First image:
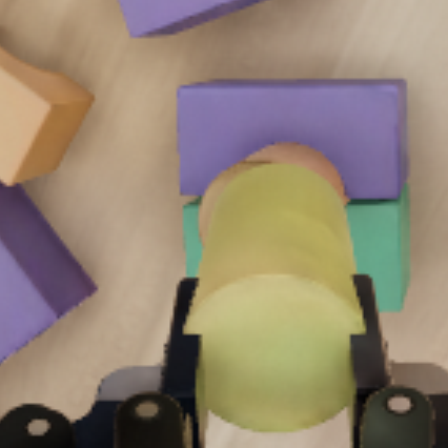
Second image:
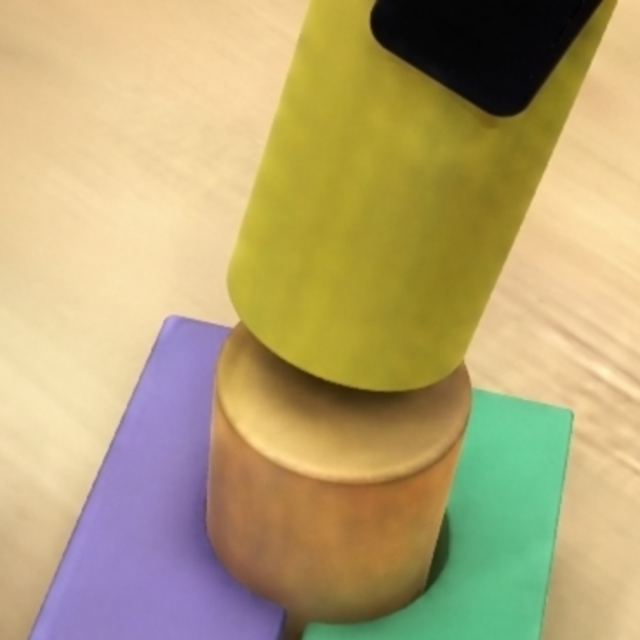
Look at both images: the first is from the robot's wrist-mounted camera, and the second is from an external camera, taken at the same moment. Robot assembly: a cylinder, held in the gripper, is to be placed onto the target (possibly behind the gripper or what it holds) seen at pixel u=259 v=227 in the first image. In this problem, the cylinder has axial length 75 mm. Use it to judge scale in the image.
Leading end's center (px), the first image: [279, 226]
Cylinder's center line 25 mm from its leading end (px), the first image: [277, 262]
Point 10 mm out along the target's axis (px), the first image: [250, 235]
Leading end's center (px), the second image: [347, 308]
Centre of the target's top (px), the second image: [345, 378]
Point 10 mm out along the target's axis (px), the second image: [352, 335]
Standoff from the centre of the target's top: 7.2 mm
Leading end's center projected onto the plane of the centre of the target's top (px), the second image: [343, 339]
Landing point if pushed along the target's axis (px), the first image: [284, 220]
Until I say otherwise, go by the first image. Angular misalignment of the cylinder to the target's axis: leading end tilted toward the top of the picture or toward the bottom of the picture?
Up
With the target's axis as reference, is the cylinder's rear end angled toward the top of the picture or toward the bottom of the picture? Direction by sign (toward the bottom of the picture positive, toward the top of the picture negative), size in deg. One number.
8.0
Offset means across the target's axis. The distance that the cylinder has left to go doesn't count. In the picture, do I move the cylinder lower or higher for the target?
Move it lower in the picture.
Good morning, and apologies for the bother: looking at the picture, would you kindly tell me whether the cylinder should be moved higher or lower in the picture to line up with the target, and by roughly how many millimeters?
Lower, by 2.4 mm
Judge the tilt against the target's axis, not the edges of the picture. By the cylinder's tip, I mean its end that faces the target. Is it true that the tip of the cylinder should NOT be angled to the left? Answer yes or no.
yes
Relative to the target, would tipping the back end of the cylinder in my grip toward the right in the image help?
No
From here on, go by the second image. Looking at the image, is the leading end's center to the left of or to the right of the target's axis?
Left
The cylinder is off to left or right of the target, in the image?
Left
